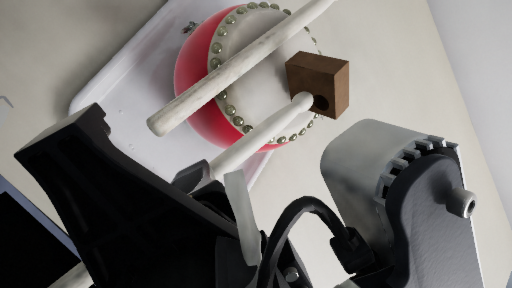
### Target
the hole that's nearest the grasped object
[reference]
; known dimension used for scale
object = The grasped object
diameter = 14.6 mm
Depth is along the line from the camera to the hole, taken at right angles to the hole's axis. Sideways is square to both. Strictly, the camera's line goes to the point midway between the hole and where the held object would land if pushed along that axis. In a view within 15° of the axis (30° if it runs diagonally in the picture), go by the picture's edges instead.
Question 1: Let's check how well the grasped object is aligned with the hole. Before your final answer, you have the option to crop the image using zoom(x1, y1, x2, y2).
zoom(250, 30, 350, 130)
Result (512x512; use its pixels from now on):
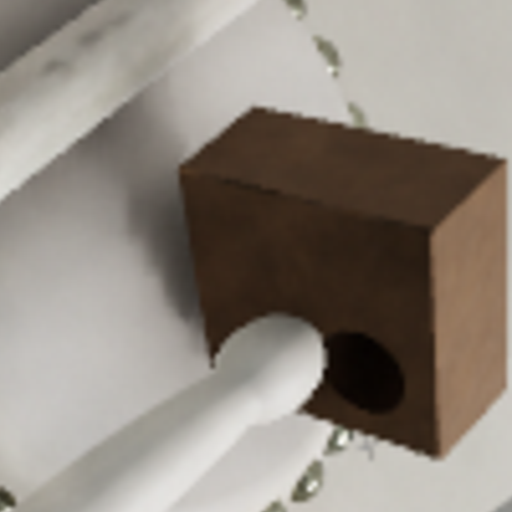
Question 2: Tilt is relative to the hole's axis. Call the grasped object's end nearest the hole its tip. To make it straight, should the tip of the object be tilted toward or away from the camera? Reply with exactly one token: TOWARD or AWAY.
AWAY
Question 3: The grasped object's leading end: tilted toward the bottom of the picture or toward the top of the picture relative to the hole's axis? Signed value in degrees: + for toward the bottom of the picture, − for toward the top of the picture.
5
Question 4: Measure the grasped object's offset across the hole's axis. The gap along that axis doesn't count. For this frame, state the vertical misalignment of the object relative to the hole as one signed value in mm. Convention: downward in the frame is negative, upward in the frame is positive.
+10 mm
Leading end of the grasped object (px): (311, 334)
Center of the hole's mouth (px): (361, 372)
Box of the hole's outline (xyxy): [320, 330, 405, 413]
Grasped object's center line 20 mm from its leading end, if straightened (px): (233, 409)
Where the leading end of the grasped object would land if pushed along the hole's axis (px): (320, 325)
